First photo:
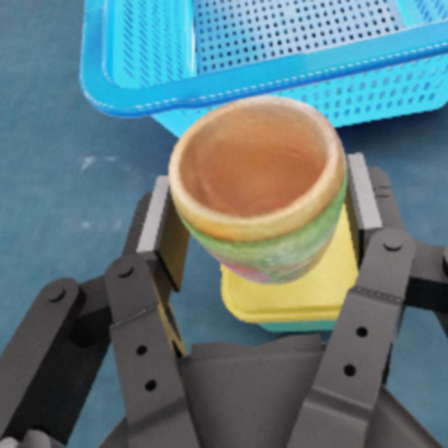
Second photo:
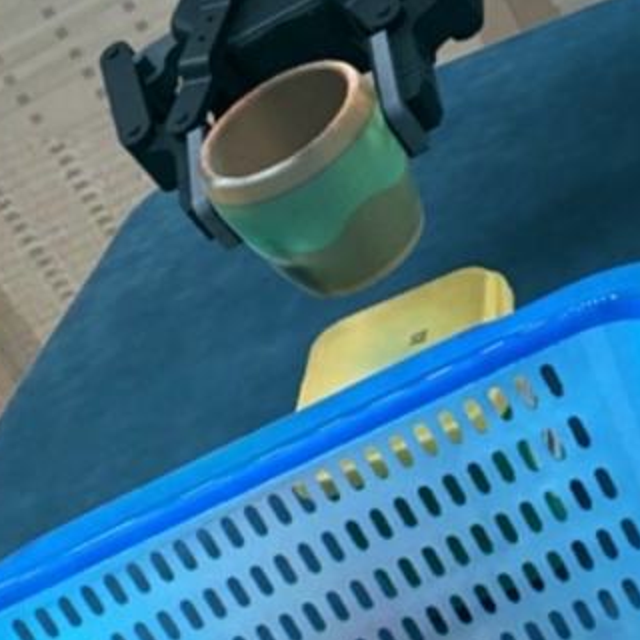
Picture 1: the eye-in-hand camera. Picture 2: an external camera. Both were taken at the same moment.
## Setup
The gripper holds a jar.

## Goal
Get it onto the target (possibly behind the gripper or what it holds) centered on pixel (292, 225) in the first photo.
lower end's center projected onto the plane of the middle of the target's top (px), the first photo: (284, 262)
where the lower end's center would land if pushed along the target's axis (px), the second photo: (406, 322)
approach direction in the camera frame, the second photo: [0.47, 0.76, 0.45]
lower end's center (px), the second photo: (362, 248)
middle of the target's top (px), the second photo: (390, 360)
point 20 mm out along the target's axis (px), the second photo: (359, 310)
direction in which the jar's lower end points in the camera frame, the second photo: [0.48, 0.67, 0.57]
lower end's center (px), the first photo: (275, 238)

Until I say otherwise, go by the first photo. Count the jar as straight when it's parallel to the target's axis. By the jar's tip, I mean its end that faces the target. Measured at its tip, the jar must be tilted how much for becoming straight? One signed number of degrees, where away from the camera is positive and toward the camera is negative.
+8°

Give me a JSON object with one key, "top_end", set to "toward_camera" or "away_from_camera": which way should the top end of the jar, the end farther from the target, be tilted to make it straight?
{"top_end": "toward_camera"}
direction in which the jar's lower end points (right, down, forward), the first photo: [0.14, 0.58, 0.80]
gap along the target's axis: 30 mm

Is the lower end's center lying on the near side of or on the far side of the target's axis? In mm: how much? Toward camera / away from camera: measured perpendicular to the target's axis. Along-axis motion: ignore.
18 mm to the near side
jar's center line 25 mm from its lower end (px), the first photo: (266, 203)
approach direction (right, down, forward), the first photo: [0.14, 0.45, 0.88]

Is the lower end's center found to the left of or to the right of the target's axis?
left
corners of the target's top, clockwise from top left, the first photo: (231, 161), (351, 151), (368, 305), (224, 311)
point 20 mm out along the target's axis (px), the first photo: (287, 207)

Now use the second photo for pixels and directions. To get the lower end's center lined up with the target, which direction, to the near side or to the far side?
near side

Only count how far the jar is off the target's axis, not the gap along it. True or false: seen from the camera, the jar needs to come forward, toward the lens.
True
